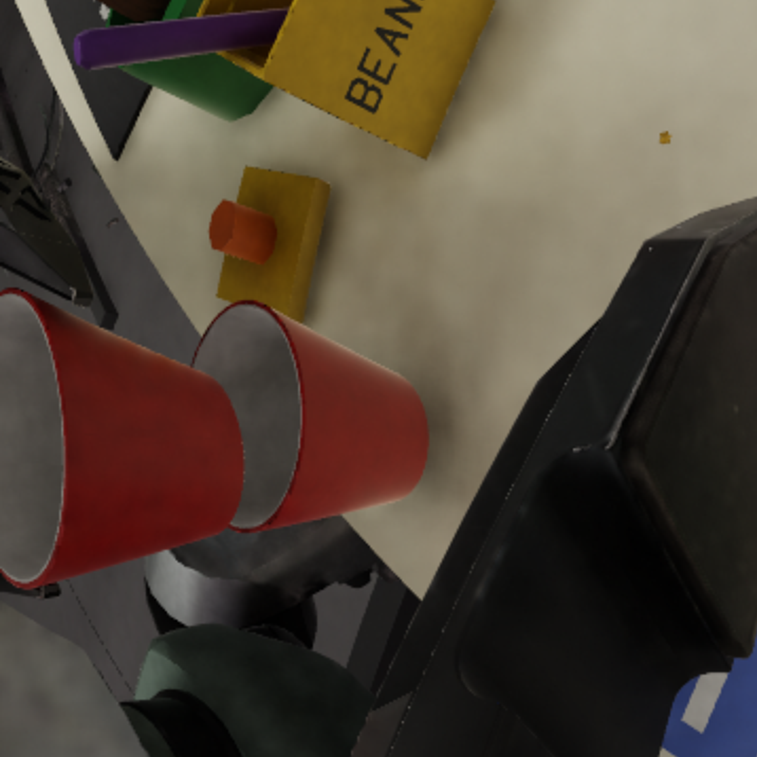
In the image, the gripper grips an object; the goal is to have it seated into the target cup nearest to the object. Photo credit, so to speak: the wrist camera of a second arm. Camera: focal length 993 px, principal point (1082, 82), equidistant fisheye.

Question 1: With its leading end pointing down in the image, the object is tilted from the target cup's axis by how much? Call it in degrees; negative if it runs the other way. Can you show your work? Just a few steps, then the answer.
Leading end at (199, 453)
30 mm back along its center line: (88, 445)
If it were straight, that would be at (84, 435)
The difference has a component of 9.3 px down in the image
At about 5.16 px/mm, that's 9.3 / 5.16 = 1.8 mm
Its back end leans asin(1.8 / 30) = 3° that way, so its leading end points up in the image
So: -3

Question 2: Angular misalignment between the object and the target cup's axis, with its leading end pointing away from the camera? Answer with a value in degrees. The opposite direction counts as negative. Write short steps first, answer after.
If it were straight, the object would be seen about 58° from end-on
It's seen about 54° from end-on
Its back end leans 58 - 54 = 4° closer to the camera, so its leading end points farther from the camera
So: 4

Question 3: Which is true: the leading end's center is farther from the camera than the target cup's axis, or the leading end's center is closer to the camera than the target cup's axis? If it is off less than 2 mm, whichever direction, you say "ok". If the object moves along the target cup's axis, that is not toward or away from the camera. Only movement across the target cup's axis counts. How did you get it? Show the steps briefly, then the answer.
Leading end at (199, 453), target cup at (239, 415)
Gap along the axis ≈ 15.7 mm
Pushed straight in, it lands at (253, 460)
Its miss has a component of 15.8 px closer to the camera
Scale that way ≈ 2.3 px/mm
Offset = 15.8 / 2.3 = 6.9 mm
So: closer

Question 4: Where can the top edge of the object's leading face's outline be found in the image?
(199, 370)

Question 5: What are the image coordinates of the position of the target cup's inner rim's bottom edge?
(237, 525)

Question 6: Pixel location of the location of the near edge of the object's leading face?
(245, 461)

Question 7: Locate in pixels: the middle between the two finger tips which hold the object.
(52, 458)

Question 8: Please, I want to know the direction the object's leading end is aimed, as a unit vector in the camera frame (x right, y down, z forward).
[0.07, 0.31, 0.95]
